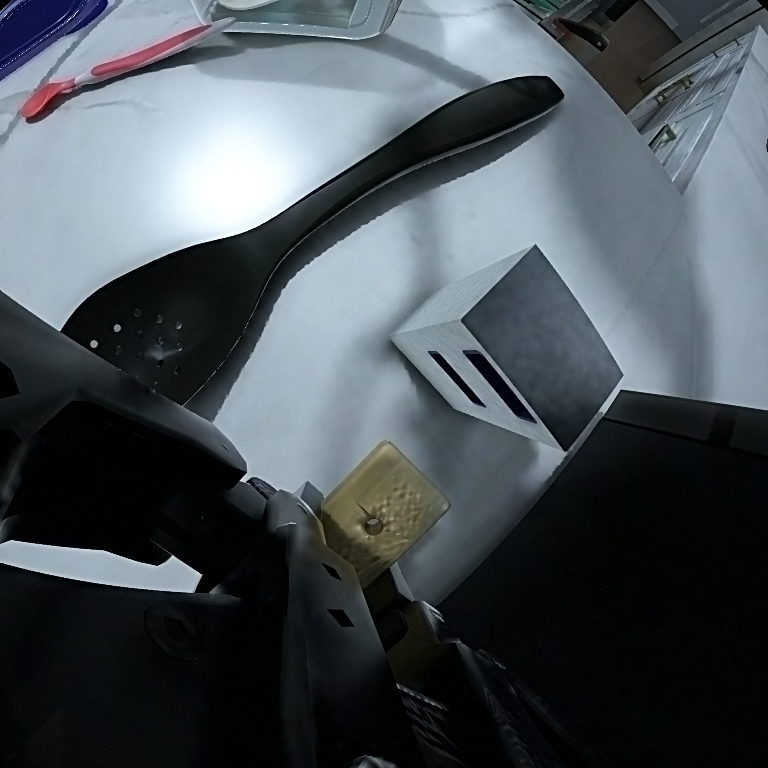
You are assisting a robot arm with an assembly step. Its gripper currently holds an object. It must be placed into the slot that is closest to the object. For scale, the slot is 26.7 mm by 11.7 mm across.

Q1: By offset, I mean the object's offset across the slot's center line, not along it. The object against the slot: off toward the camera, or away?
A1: toward the camera
